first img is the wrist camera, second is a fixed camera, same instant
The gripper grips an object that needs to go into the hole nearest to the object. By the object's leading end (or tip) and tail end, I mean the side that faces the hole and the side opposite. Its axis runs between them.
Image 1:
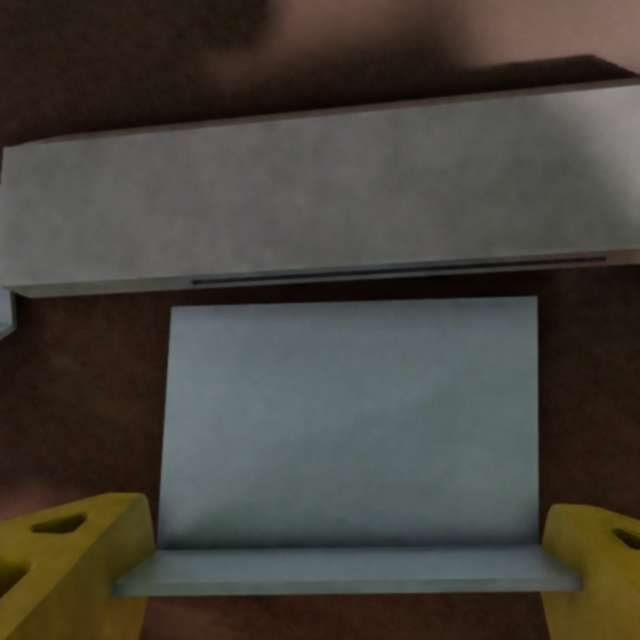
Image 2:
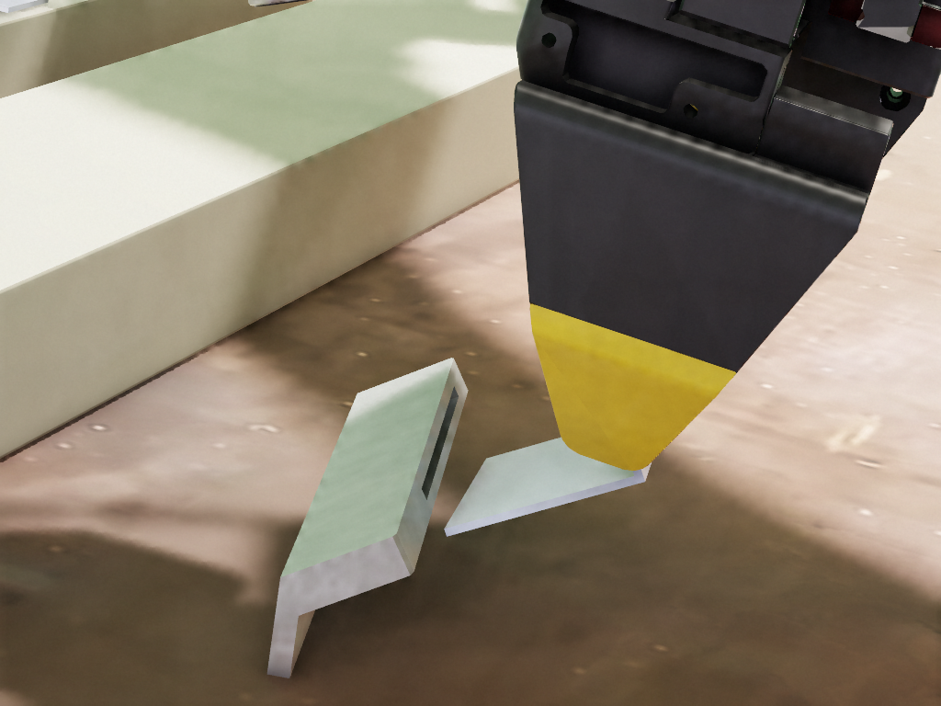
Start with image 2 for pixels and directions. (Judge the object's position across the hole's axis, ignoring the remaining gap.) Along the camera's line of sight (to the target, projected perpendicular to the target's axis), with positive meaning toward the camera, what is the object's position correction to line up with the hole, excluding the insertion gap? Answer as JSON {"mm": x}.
{"mm": -3}
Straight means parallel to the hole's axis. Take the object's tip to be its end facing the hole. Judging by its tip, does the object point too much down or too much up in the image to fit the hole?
up
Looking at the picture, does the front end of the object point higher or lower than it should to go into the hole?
higher
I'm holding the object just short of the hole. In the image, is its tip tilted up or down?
Up
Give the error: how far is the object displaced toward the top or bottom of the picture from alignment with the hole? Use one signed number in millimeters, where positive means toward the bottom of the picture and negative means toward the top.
+12 mm
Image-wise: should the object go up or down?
Up
